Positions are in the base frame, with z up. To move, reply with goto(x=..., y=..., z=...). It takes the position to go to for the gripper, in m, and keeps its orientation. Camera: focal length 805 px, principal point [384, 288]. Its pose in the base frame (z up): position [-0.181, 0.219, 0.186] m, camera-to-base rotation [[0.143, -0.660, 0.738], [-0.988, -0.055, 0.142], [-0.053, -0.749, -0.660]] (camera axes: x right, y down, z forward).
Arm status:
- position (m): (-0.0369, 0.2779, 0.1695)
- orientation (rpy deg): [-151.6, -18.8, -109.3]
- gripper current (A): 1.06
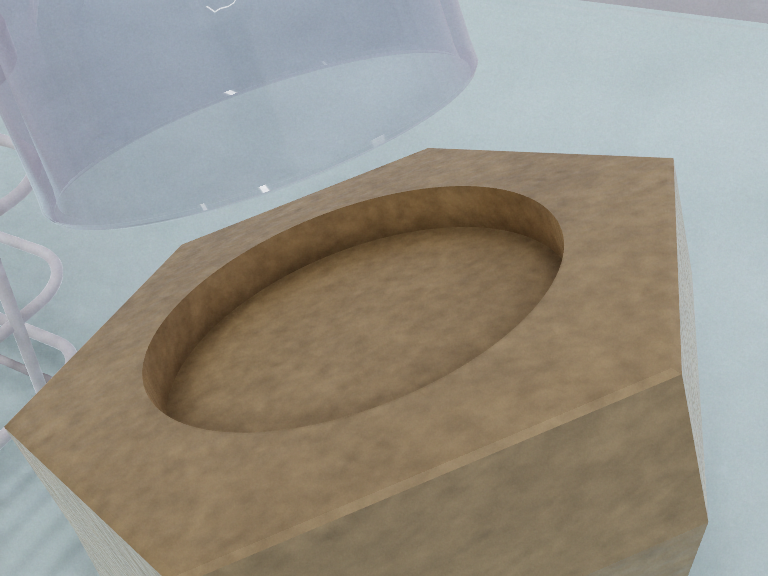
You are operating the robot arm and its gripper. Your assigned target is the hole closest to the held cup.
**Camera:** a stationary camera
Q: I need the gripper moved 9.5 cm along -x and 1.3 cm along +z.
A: goto(x=-0.1319, y=0.2779, z=0.1825)
